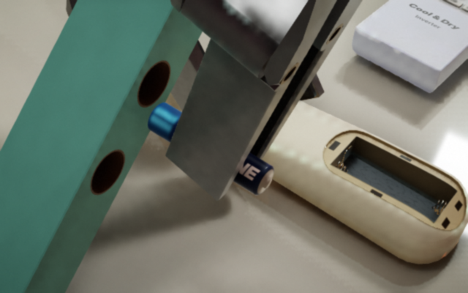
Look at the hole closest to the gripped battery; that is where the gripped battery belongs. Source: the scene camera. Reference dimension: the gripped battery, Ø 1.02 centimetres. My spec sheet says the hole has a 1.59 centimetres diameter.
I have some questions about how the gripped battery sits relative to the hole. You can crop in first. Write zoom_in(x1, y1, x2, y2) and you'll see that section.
zoom_in(50, 30, 210, 190)
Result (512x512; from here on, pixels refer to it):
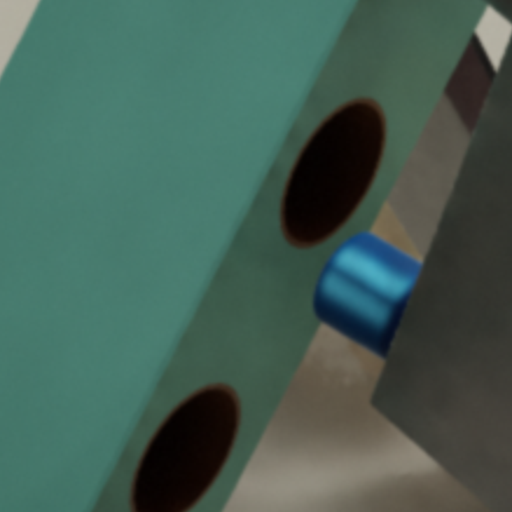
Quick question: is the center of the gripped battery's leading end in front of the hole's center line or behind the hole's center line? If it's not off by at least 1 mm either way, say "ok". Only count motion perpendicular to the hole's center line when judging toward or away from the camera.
In front
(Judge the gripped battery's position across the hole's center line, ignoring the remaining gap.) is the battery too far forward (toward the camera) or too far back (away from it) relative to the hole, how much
too far forward, 3.7 mm
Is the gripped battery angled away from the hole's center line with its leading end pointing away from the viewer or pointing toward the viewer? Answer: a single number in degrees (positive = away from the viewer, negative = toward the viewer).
0
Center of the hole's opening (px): (334, 173)
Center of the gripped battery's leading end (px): (341, 274)
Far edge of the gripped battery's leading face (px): (361, 285)
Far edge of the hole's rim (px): (364, 192)
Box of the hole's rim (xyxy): [284, 103, 382, 242]
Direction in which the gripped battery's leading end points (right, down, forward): [-0.80, -0.48, 0.36]
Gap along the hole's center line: 8.4 mm
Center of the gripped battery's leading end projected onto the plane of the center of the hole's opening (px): (278, 237)
